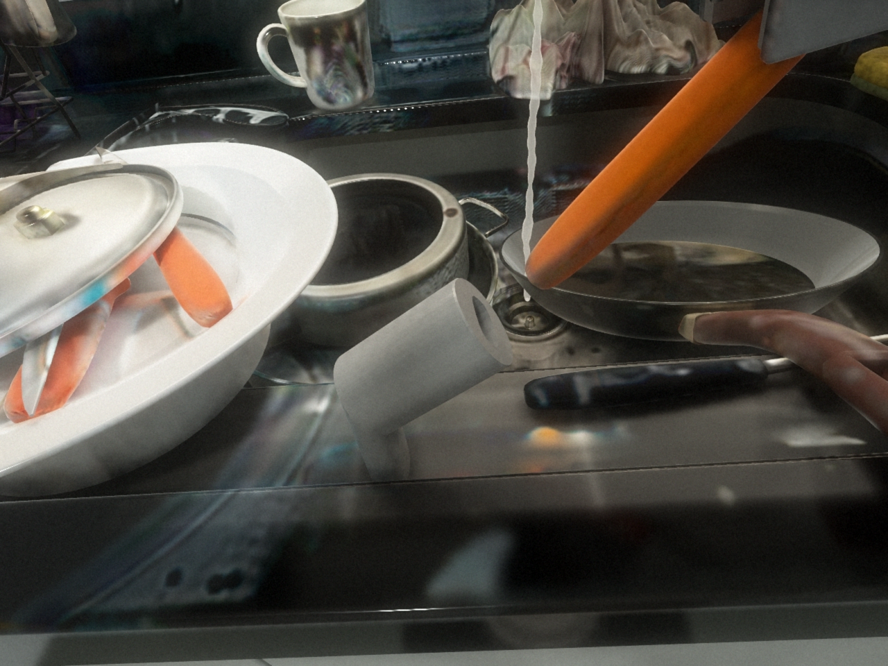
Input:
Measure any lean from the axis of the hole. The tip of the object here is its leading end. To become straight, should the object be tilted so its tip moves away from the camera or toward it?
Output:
It should be tilted so its tip moves toward the camera.
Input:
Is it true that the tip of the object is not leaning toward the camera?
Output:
Yes
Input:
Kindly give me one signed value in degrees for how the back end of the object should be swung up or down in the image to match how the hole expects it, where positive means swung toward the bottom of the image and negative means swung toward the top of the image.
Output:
+12°
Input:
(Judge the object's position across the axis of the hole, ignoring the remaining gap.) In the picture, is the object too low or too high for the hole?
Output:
It's too high in the picture.
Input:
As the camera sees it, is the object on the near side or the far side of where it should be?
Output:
the far side
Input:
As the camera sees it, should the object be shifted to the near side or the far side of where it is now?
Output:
the near side
